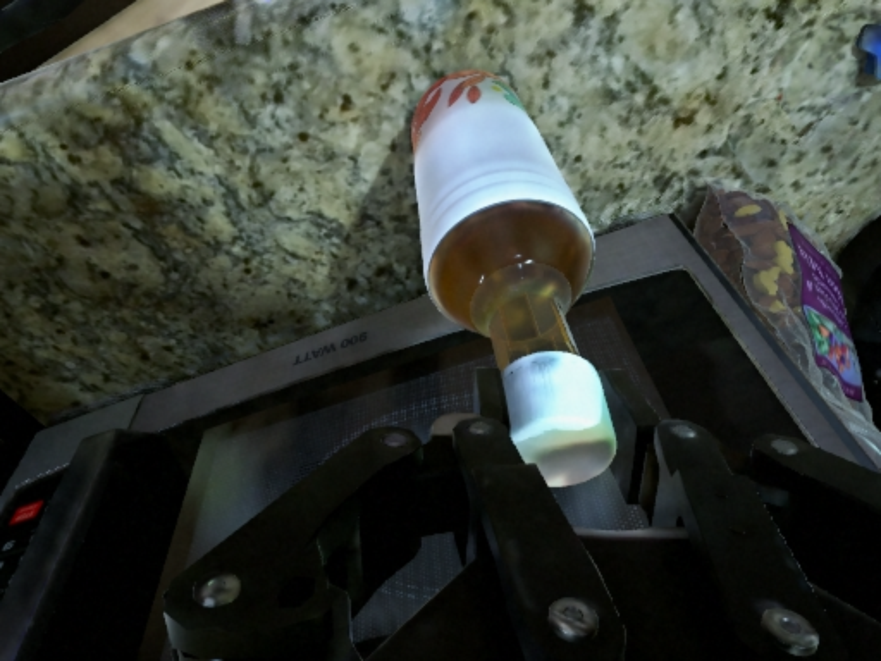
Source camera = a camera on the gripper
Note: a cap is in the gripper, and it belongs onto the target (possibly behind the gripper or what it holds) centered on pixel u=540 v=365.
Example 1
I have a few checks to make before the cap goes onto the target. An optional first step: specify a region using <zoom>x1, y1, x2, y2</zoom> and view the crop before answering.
<zoom>480, 260, 700, 480</zoom>
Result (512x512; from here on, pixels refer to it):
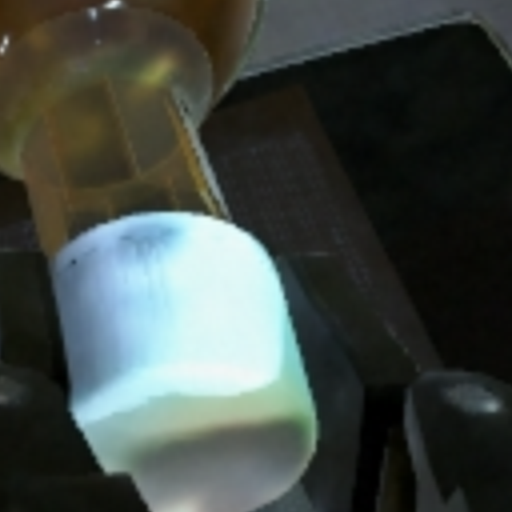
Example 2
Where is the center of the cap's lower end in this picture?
[156, 298]
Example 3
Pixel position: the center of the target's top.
[139, 245]
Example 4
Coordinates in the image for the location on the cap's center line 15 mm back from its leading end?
[170, 393]
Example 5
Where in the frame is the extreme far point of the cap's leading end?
[179, 374]
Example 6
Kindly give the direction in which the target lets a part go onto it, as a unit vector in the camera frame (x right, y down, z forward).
[-0.08, -0.65, 0.76]
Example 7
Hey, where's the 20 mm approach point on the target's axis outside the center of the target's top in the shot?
[175, 361]
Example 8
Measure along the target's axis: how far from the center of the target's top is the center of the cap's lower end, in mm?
9.6 mm
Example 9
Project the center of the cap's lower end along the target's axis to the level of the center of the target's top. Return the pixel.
[140, 245]
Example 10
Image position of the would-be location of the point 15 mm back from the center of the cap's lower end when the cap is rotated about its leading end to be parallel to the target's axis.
[185, 391]
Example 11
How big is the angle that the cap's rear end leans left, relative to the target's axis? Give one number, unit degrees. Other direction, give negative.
6
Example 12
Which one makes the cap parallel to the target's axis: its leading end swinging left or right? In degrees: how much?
Left, 6 degrees
